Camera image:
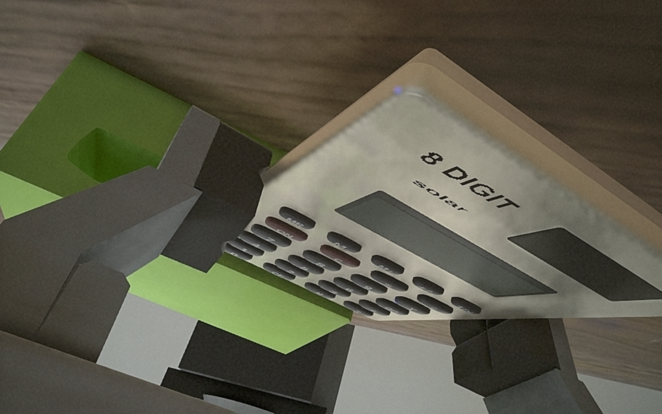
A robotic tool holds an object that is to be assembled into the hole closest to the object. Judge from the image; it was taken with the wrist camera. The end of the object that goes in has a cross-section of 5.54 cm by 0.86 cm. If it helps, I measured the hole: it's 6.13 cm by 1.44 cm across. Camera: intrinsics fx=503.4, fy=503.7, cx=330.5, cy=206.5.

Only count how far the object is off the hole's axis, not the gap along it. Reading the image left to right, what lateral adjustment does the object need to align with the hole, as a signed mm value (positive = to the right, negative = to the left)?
-27 mm

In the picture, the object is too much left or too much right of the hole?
Too much right

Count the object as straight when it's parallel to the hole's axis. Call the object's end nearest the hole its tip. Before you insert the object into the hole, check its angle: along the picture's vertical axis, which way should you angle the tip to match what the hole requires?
Down

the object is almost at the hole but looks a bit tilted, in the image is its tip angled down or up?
its tip is angled up.

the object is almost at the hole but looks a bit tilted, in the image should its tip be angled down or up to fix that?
its tip should be angled down.

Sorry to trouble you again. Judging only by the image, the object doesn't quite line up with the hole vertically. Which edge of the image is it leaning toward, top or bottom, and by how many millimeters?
Bottom, 21 mm

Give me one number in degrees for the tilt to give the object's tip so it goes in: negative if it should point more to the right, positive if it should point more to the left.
-6°

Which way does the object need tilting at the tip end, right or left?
Right

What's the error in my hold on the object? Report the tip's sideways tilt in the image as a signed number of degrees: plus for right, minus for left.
-6°
